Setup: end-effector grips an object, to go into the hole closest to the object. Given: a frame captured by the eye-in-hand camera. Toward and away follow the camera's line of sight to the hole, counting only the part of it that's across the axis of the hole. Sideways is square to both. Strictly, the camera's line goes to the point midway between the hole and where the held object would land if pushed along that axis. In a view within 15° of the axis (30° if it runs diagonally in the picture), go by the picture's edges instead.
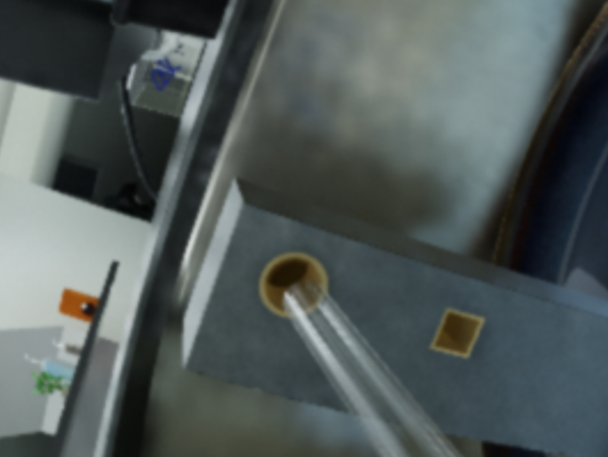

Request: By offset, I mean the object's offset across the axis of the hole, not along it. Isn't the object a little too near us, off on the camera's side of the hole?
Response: Yes
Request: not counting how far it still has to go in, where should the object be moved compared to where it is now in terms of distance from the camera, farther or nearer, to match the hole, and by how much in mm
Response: farther, 3.2 mm
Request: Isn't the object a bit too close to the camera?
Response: Yes
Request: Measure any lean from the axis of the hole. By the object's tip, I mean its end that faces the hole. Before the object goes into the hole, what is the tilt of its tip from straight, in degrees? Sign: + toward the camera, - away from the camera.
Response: +7°
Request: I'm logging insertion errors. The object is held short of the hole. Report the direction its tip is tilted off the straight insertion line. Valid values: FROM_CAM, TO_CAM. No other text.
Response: TO_CAM
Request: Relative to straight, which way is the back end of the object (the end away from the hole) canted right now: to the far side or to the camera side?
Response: Far side
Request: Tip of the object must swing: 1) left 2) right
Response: 2
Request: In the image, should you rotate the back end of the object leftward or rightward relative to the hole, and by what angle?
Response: Leftward, 5°
